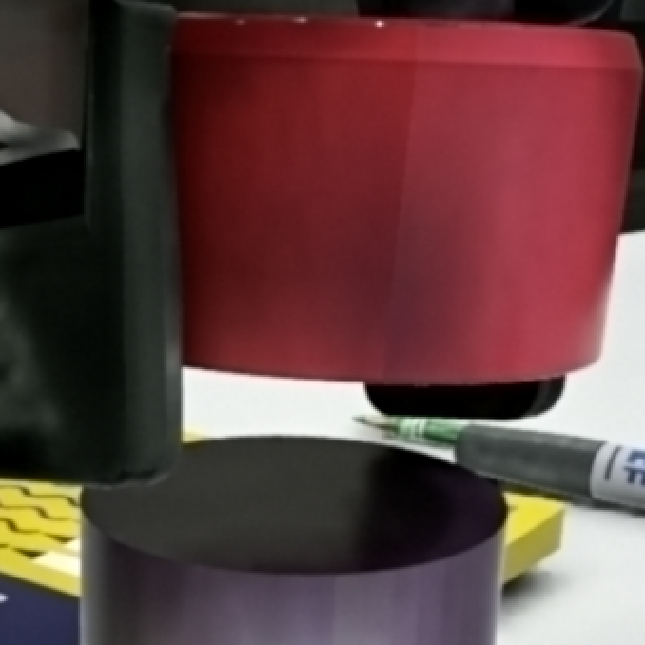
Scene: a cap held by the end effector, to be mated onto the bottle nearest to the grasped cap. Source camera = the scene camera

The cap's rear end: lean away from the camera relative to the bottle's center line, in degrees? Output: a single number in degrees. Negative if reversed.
5.2
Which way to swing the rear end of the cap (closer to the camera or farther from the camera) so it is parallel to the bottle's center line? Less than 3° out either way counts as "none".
Closer
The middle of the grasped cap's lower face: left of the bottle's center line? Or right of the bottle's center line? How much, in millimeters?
Right, 1.7 mm
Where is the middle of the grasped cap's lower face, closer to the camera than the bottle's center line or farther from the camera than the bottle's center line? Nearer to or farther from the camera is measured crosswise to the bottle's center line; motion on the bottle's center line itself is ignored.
Closer
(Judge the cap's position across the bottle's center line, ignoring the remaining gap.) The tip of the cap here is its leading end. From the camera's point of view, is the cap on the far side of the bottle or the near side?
The near side
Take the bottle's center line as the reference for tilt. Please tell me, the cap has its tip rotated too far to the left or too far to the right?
Too far to the left.
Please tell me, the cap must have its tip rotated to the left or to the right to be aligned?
To the right.
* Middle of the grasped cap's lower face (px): [316, 336]
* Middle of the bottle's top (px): [291, 494]
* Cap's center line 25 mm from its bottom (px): [341, 54]
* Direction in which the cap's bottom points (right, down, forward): [-0.03, 0.95, 0.30]
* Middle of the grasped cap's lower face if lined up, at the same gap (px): [299, 327]
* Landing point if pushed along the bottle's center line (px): [307, 506]
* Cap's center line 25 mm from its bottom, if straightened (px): [330, 54]
